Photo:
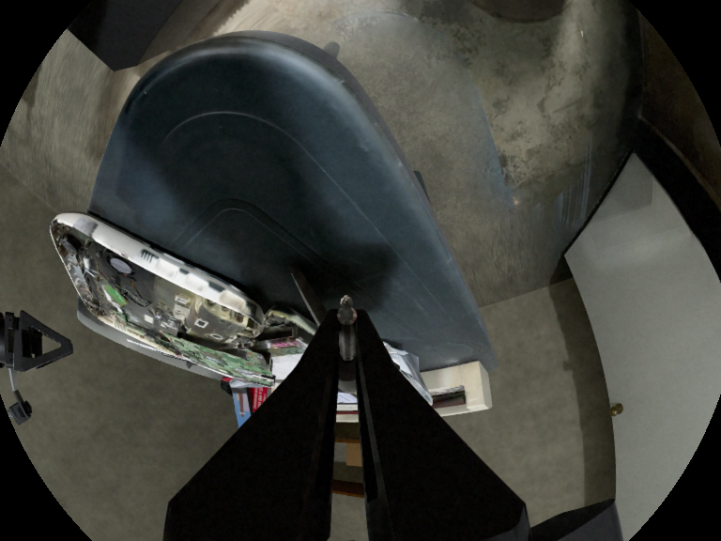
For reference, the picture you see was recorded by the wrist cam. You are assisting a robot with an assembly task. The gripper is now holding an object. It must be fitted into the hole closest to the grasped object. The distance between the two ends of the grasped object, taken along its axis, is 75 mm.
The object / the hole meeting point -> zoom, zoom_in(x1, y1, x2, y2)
zoom_in(290, 300, 390, 400)
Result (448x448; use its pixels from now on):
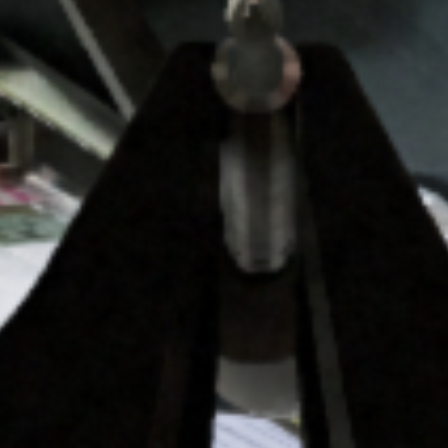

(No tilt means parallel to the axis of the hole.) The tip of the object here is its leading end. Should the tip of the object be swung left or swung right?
It should be swung right.

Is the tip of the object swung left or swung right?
It's swung left.
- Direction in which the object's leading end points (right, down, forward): [-0.04, 0.50, 0.87]
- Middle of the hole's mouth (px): (255, 241)
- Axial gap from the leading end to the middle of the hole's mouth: 0.4 mm
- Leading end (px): (260, 242)
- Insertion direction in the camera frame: [0.03, 0.55, 0.83]
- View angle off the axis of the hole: 16 degrees
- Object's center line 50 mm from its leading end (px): (256, 118)

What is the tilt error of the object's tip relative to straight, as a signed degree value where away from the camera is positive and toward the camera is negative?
+5°

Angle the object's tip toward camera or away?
toward
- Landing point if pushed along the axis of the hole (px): (260, 243)
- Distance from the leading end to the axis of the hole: 0.7 mm
